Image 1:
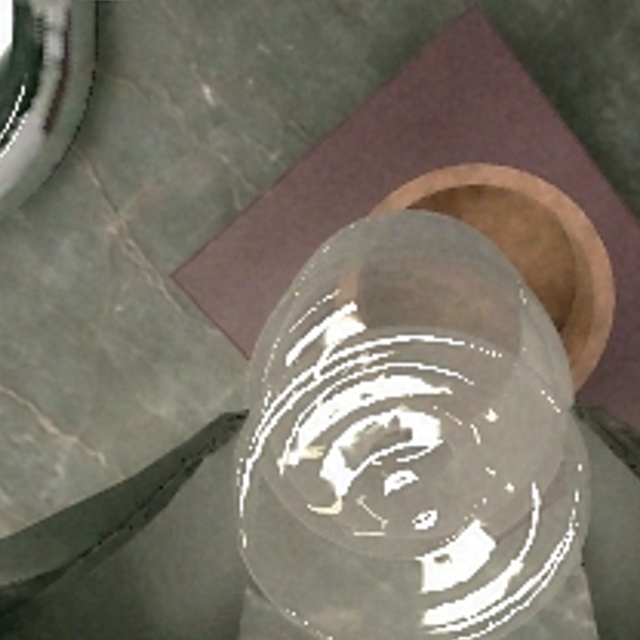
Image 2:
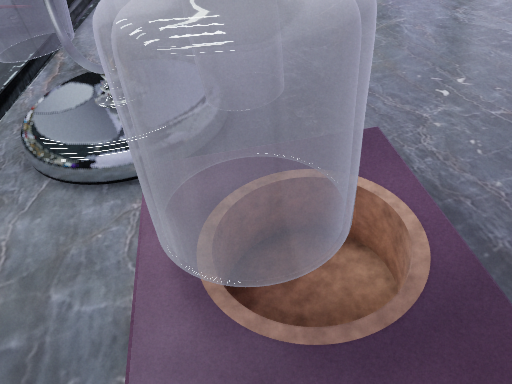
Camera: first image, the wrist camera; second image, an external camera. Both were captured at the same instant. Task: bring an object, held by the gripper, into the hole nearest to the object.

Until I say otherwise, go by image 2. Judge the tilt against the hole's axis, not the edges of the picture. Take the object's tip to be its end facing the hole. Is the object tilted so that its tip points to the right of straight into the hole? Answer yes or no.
no
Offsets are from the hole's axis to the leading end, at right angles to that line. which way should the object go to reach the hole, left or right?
right
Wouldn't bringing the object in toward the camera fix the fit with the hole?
Yes
